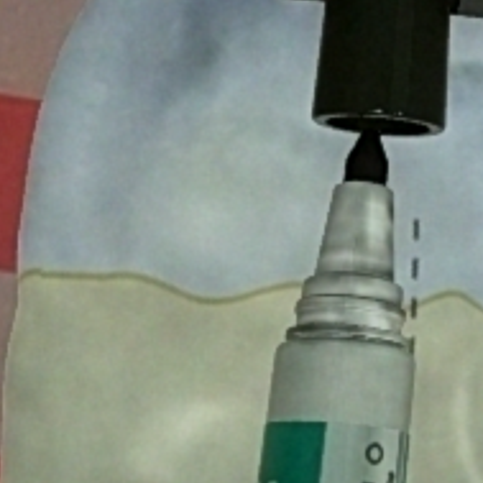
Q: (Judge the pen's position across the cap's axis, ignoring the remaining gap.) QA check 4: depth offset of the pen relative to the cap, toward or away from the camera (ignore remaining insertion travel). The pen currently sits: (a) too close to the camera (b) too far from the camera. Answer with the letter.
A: a
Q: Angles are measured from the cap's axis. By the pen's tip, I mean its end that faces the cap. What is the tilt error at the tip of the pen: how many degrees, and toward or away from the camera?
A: 11° away from the camera
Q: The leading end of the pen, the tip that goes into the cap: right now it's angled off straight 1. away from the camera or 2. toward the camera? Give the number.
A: 1
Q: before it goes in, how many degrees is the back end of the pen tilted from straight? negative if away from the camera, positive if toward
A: +11°
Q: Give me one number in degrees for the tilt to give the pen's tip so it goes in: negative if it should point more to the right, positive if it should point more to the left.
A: +2°
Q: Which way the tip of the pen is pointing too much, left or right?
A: It points too much to the right.
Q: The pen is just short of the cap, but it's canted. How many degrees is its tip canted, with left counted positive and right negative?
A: -2°
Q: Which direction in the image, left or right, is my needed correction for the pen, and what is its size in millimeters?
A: Right, 1 mm
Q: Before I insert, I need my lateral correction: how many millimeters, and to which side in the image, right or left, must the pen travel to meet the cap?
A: 1 mm, right
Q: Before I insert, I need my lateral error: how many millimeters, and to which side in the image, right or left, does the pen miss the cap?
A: 1 mm, left
